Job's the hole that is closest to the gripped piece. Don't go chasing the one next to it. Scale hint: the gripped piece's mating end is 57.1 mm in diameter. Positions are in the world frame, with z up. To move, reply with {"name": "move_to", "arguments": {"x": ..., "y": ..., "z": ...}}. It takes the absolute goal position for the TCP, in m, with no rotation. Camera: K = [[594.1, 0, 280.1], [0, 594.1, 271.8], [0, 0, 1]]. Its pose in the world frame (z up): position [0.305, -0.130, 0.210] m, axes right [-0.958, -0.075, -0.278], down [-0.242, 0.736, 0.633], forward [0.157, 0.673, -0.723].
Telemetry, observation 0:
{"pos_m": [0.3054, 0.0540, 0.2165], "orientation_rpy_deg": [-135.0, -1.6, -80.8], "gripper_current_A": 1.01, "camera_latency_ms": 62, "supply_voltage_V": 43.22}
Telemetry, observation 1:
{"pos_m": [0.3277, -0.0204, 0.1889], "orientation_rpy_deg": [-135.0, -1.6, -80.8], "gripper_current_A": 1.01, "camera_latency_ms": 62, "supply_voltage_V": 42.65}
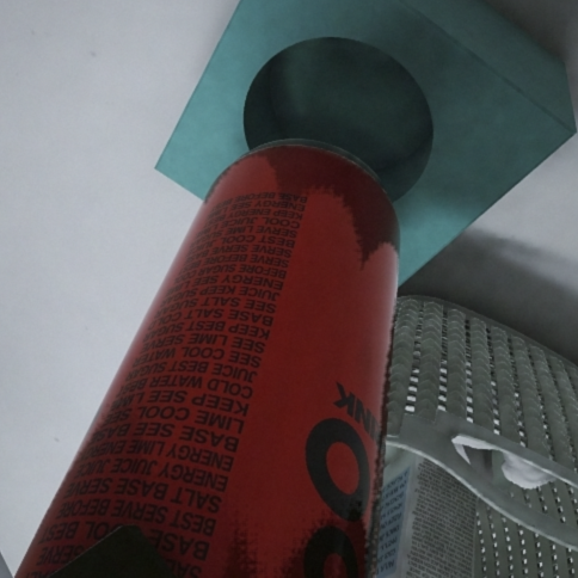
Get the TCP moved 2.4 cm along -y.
{"name": "move_to", "arguments": {"x": 0.3277, "y": -0.0444, "z": 0.1889}}

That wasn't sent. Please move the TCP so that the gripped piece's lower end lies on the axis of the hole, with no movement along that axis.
{"name": "move_to", "arguments": {"x": 0.3254, "y": -0.0376, "z": 0.1889}}
